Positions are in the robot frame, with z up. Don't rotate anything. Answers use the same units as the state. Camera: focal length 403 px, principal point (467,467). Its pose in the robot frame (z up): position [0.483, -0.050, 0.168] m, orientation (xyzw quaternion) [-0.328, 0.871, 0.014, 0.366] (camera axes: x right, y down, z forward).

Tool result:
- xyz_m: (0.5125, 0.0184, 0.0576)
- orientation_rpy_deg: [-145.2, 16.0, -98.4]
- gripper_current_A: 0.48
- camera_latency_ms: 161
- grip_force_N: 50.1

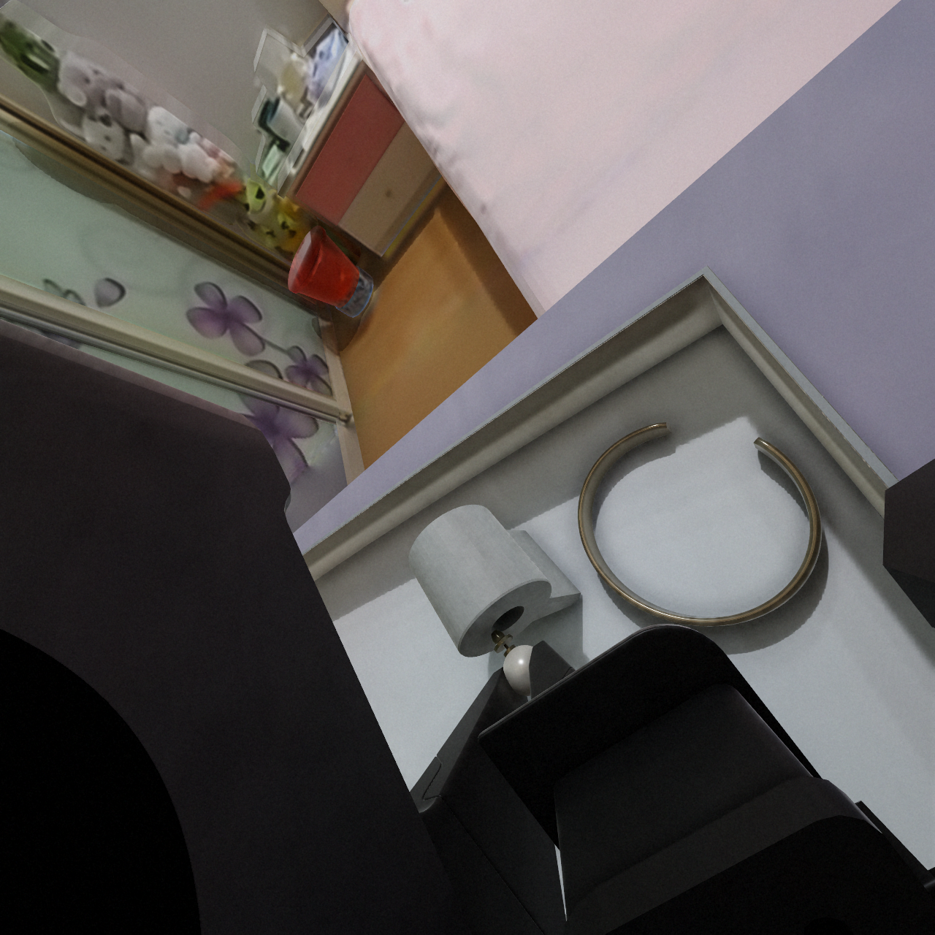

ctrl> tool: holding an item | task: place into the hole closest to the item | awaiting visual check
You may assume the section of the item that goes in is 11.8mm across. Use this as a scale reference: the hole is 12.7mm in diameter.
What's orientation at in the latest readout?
[-145.2, 16.0, -98.4]
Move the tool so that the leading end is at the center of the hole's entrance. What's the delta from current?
(0.0013, -0.0033, -0.0055)
